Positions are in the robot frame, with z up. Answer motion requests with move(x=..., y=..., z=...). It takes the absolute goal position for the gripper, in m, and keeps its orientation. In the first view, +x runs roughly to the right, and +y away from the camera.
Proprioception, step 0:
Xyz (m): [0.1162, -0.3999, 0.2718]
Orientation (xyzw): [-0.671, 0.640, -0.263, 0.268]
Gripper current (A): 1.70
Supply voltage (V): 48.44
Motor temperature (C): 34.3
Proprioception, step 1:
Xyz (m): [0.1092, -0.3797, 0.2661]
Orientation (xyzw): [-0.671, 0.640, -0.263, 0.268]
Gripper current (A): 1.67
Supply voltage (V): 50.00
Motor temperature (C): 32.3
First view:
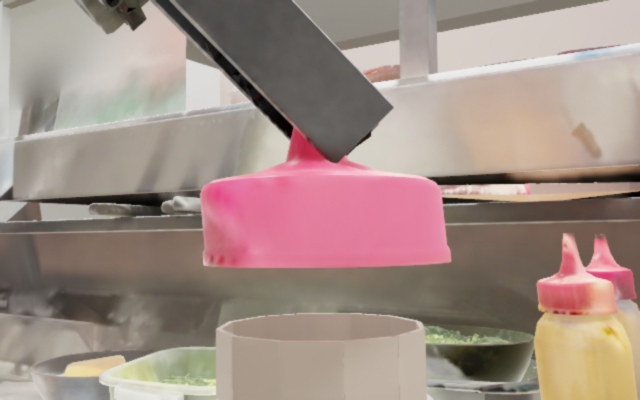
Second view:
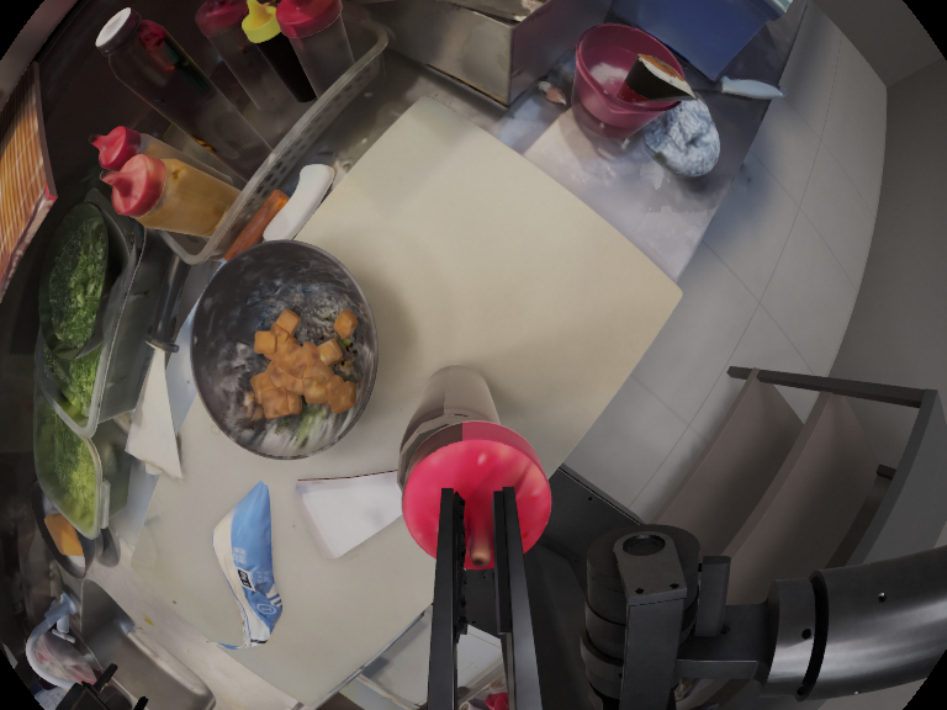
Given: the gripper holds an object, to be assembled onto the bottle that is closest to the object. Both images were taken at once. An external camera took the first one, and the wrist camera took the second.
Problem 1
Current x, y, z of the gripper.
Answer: [0.1092, -0.3797, 0.2661]

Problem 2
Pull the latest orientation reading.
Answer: [-0.671, 0.640, -0.263, 0.268]

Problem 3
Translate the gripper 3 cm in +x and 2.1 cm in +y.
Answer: move(x=0.1392, y=-0.3587, z=0.2661)
